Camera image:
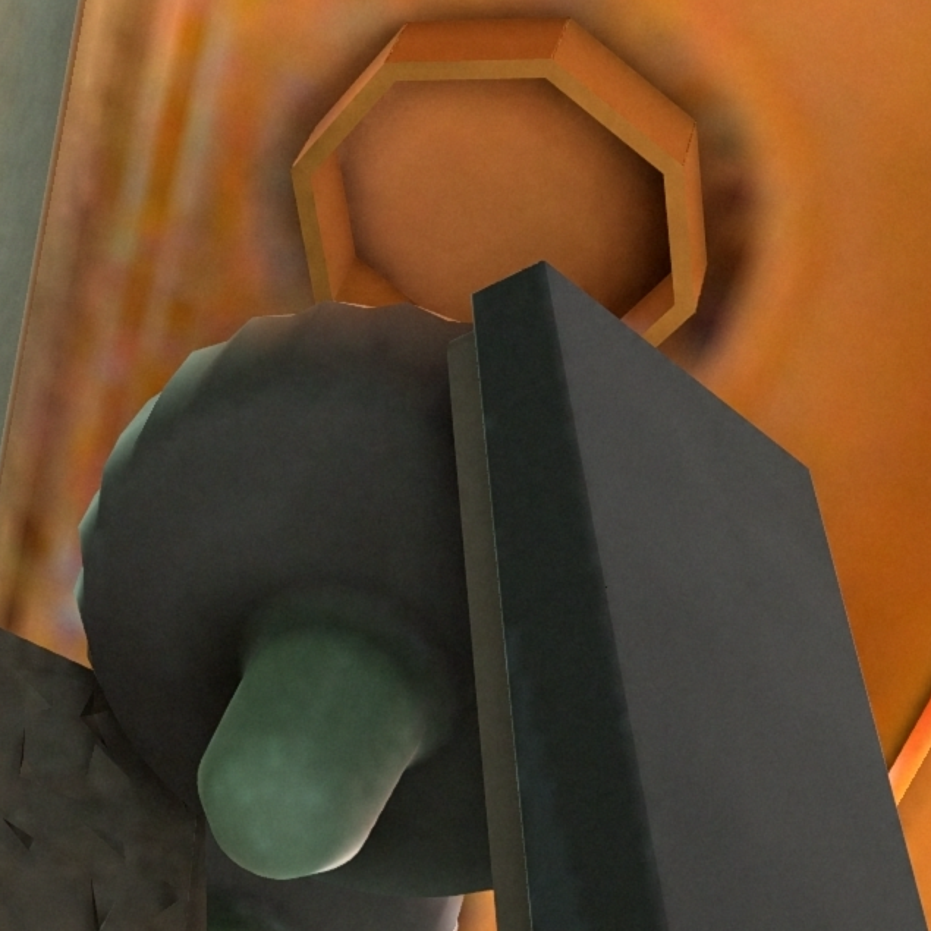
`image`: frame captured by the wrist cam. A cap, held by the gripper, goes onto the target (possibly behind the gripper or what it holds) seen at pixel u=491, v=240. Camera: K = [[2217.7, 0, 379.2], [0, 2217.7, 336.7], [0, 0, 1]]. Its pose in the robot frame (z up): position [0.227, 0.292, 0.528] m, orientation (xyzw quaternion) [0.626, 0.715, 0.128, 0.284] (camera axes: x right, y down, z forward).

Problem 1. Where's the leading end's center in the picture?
[407, 565]
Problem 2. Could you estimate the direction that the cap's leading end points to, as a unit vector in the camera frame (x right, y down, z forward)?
[0.30, -0.45, 0.84]
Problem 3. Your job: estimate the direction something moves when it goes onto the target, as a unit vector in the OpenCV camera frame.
[0.25, -0.54, 0.81]
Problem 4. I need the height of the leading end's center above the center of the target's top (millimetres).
35.2 mm
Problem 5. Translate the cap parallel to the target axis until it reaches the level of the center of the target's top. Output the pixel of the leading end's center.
[523, 260]
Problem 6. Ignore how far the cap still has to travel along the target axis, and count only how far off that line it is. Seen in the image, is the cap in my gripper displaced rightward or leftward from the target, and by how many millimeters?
Rightward, 2.6 mm
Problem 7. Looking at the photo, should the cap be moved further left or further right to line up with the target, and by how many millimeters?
Further left, 2.6 mm
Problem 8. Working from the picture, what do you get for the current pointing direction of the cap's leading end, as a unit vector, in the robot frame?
[0.09, 0.06, -0.99]
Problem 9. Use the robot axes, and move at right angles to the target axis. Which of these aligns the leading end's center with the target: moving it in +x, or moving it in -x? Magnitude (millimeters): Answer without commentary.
-x, 1.2 mm
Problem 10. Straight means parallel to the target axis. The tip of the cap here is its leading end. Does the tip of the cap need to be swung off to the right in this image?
No.
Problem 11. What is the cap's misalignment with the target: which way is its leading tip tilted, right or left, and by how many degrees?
Right, 4.4 degrees
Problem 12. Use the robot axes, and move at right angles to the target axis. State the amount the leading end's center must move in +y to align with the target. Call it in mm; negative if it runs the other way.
-2.4
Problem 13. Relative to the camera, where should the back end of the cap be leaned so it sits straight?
Away from the camera
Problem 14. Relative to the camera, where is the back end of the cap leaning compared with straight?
Toward the camera
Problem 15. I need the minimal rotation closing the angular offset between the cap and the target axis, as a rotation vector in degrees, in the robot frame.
[-3, 5, 0]
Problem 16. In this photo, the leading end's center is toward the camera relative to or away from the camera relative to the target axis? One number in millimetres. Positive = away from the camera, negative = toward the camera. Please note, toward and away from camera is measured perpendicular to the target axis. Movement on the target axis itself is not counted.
0.6
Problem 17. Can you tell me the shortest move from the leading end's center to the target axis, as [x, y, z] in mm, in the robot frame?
[-1.2, -2.4, 0.0]
